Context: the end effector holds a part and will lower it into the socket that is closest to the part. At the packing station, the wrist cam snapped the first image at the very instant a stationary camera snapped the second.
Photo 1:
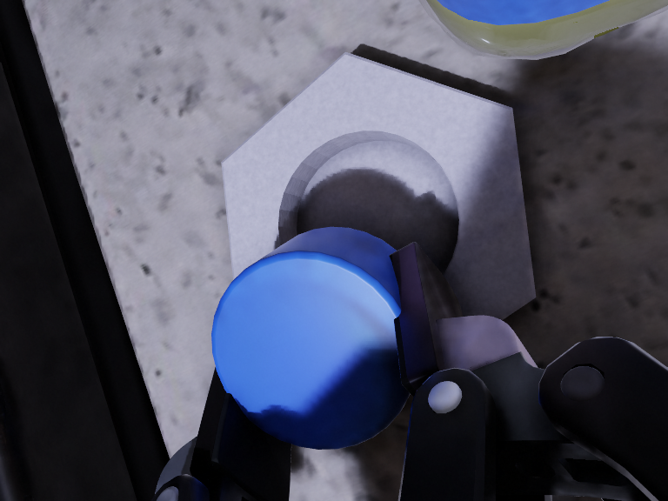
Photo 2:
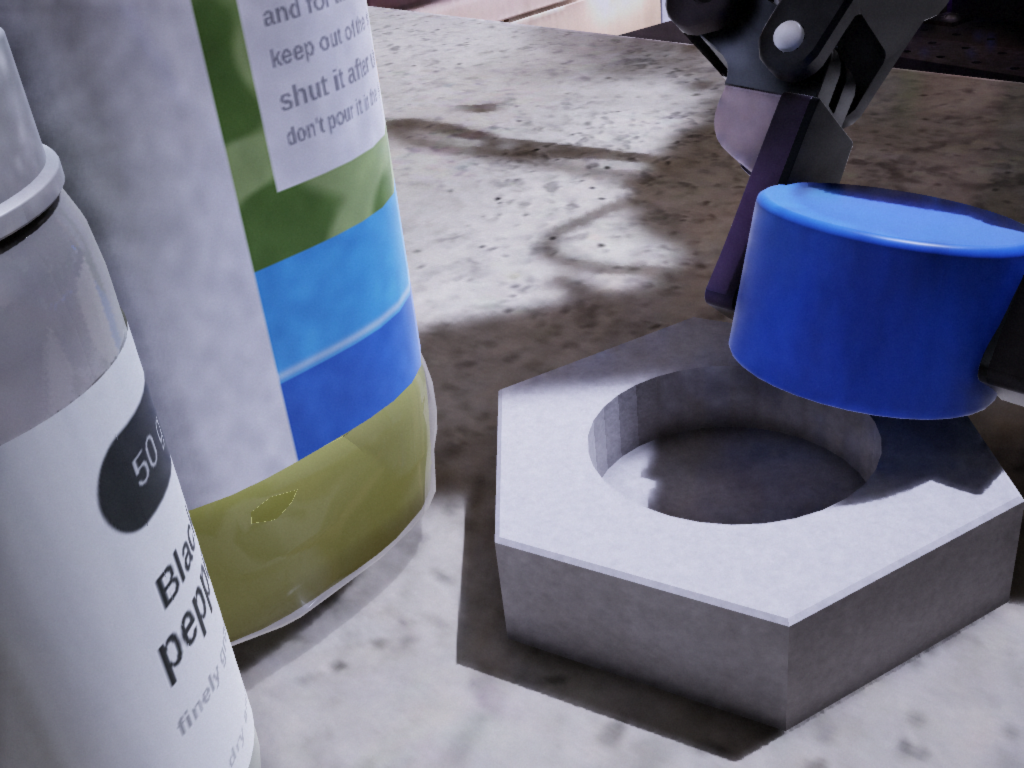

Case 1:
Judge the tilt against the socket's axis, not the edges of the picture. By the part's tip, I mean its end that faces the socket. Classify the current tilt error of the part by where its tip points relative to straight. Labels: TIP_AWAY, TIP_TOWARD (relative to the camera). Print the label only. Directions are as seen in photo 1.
TIP_AWAY
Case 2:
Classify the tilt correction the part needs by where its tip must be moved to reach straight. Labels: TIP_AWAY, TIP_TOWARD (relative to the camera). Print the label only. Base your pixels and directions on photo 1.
TIP_TOWARD
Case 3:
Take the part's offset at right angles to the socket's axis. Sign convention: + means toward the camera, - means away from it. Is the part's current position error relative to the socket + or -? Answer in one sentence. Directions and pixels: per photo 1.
The error is -.
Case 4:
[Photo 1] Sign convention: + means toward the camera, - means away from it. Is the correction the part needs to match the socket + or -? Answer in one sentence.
The correction is +.
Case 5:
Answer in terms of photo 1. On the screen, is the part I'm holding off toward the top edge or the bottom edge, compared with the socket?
bottom
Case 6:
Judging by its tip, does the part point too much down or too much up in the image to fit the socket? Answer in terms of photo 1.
up
